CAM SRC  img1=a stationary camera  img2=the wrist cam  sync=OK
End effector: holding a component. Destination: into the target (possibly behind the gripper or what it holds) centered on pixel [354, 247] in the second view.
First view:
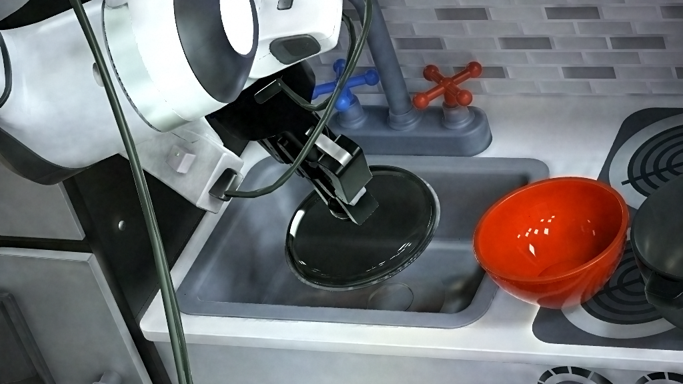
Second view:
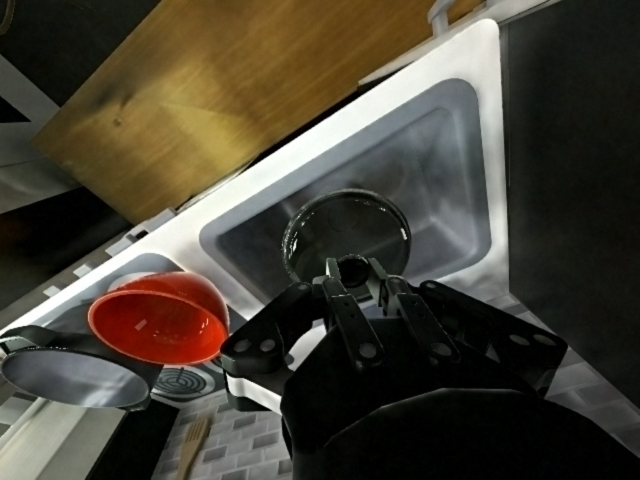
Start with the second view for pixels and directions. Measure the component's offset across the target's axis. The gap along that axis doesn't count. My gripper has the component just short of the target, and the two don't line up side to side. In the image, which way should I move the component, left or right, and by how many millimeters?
Right, 8.8 mm
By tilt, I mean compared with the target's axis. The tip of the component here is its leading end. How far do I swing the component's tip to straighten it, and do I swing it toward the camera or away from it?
7°, toward the camera
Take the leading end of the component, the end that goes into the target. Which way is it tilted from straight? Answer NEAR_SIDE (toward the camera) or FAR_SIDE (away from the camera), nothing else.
FAR_SIDE
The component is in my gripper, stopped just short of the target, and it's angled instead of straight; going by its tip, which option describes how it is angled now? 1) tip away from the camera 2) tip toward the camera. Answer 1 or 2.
1
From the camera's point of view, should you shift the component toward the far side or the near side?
The far side
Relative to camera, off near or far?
Near
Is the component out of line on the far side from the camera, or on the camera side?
On the camera side, 6.8 mm.
